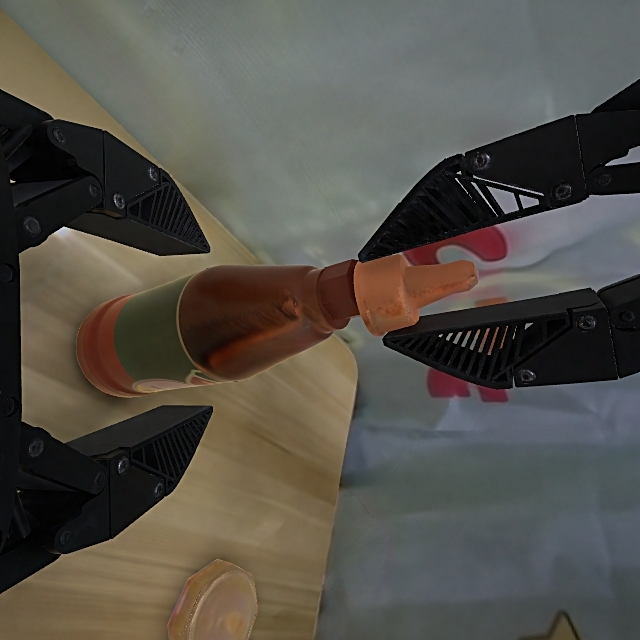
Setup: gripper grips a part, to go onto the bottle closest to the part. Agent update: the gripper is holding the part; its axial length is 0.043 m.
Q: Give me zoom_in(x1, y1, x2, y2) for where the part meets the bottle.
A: zoom_in(300, 210, 510, 420)
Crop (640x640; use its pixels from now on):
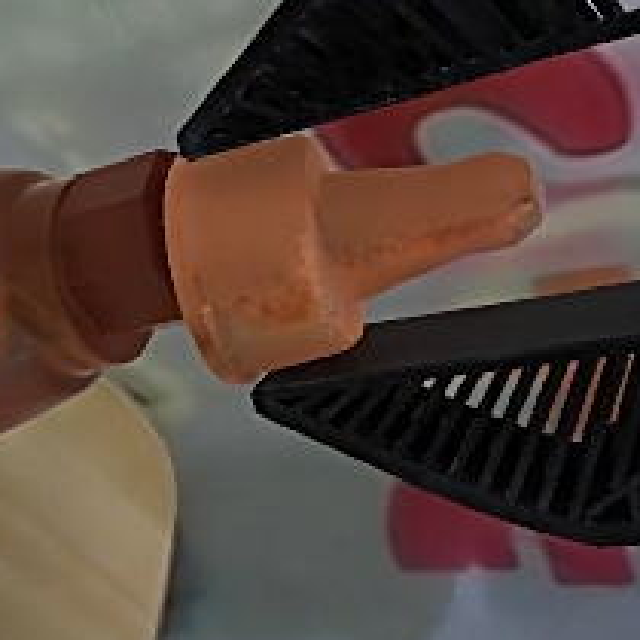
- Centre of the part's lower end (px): x=209, y=269
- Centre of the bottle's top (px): x=190, y=234
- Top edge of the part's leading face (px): x=182, y=153
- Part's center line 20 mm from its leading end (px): x=355, y=235
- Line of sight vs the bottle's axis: 62 degrees
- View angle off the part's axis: 72 degrees
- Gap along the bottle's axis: 2.8 mm
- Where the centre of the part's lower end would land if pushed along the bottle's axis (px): x=191, y=273
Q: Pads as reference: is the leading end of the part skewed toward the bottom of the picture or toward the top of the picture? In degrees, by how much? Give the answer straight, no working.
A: 1 degree down
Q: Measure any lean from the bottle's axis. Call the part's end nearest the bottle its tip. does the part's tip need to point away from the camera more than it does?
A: yes
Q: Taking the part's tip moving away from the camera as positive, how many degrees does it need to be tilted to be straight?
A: 9°
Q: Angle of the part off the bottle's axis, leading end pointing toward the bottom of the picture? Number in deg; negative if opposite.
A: 0
